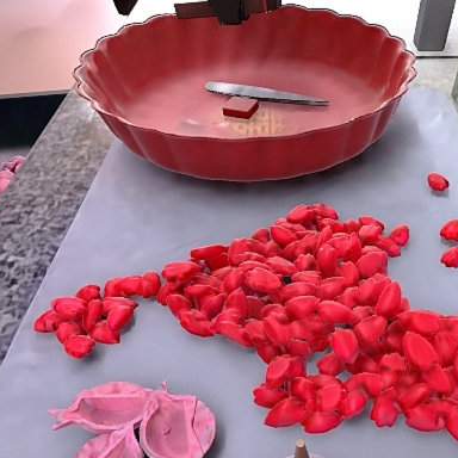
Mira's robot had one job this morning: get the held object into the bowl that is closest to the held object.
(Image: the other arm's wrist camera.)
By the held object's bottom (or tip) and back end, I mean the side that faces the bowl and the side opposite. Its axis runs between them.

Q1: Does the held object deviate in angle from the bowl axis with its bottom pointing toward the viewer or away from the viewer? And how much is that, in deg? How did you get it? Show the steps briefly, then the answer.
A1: If it were straight, the held object would be seen about 77° from end-on
It's seen about 84° from end-on
Its back end leans 84 - 77 = 7° away from the viewer, so its bottom points toward the viewer
Answer: toward, 7°
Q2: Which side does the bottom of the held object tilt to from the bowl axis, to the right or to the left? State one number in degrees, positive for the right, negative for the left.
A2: 4
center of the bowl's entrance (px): (249, 56)
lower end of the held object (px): (230, 14)
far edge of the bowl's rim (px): (241, 5)
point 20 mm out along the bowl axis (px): (245, 20)
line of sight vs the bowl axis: 73°
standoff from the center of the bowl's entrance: 21.6 mm
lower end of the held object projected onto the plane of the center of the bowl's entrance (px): (235, 52)
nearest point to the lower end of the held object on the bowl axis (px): (245, 17)
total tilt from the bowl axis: 9°
